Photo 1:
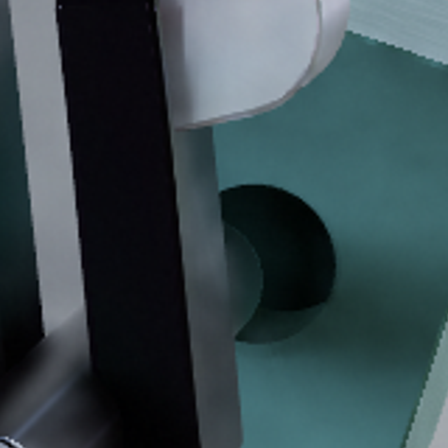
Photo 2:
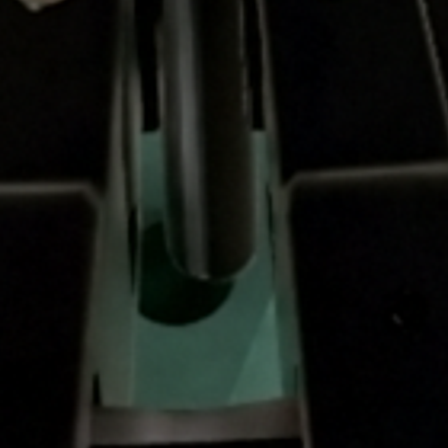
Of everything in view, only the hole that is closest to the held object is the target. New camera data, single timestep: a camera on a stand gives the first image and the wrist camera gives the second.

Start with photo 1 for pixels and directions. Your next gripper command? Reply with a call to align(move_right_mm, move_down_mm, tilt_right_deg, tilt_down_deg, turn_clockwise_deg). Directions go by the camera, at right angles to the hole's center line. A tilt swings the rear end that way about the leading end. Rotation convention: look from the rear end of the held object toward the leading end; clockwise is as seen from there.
align(4.1, -0.7, 0, 0, 0)
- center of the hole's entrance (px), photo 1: [256, 264]
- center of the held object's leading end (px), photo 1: [202, 276]
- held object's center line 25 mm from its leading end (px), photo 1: [154, 324]
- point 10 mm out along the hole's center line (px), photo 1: [237, 283]
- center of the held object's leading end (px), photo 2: [213, 248]
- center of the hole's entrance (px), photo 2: [177, 270]
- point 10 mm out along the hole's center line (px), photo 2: [174, 202]
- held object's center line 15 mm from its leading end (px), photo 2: [208, 145]
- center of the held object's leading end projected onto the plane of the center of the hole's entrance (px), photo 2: [214, 266]
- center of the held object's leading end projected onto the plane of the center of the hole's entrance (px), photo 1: [207, 271]
